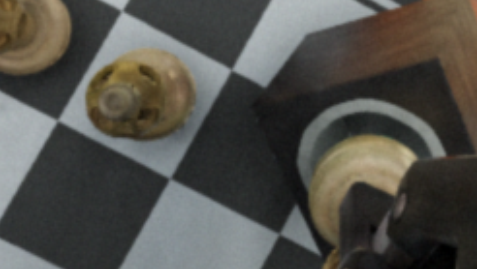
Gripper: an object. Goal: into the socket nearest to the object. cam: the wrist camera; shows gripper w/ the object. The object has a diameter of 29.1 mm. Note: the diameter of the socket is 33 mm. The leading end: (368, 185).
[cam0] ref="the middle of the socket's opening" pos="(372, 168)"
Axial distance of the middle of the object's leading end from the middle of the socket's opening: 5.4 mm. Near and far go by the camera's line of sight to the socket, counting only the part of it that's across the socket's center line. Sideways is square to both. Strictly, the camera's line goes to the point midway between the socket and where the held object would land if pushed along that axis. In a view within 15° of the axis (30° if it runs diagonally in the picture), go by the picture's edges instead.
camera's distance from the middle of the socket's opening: 23.1 cm
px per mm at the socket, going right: 3.9
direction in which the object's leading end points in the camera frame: [-0.08, -0.28, 0.96]
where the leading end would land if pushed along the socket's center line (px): (373, 173)
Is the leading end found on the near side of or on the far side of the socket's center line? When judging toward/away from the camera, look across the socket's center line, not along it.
far side
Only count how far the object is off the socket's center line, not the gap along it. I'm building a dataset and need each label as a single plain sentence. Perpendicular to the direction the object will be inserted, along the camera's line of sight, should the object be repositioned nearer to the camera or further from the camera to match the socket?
It should be repositioned nearer to the camera.
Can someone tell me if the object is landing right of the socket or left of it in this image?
It's landing right of it.
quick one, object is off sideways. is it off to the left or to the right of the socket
to the right
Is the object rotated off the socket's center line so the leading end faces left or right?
left
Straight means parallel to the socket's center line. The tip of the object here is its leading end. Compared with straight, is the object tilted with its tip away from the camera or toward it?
It's tilted with its tip away from the camera.
